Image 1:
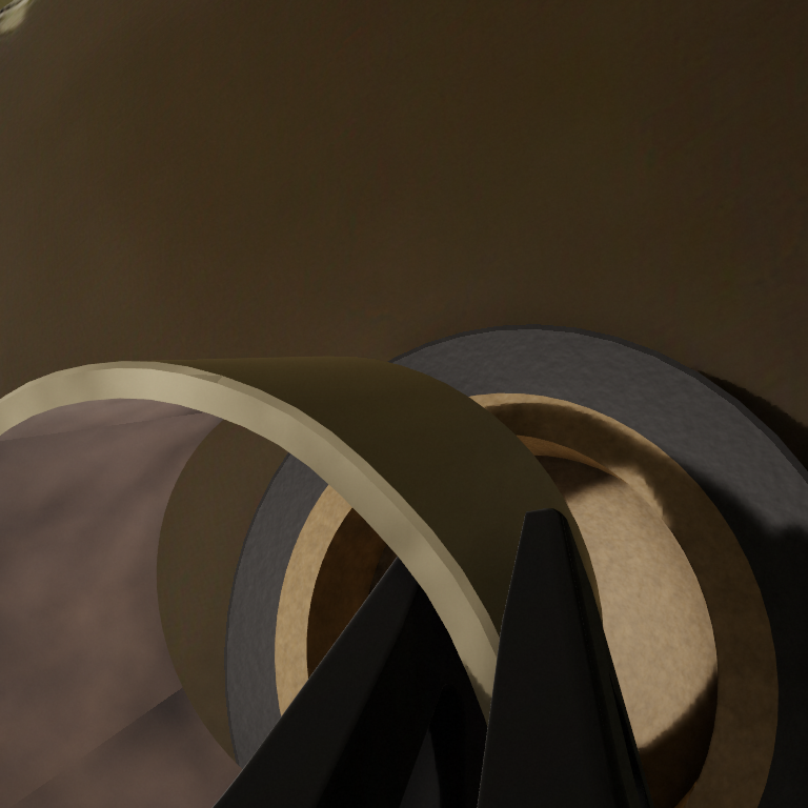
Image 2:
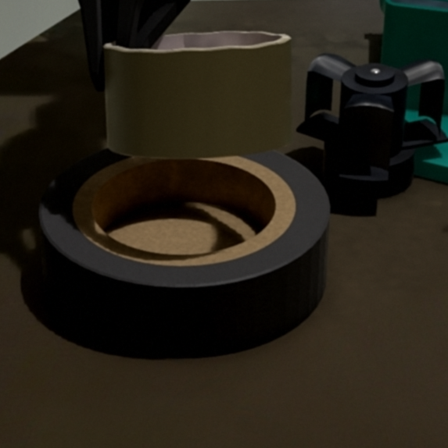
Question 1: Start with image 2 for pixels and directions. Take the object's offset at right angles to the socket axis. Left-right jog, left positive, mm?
7.7 mm

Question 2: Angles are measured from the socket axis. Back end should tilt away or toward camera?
toward

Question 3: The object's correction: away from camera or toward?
Away from the camera.
